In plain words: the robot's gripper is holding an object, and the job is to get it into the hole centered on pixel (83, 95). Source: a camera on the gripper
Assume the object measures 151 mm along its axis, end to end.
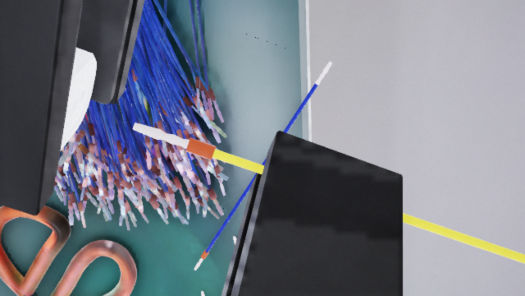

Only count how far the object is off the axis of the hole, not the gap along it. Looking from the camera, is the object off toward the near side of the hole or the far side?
Near side
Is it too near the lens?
Yes
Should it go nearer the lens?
No
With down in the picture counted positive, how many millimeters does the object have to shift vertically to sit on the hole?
-3 mm
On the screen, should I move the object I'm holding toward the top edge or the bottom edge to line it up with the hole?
top
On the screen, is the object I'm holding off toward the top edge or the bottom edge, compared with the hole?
bottom
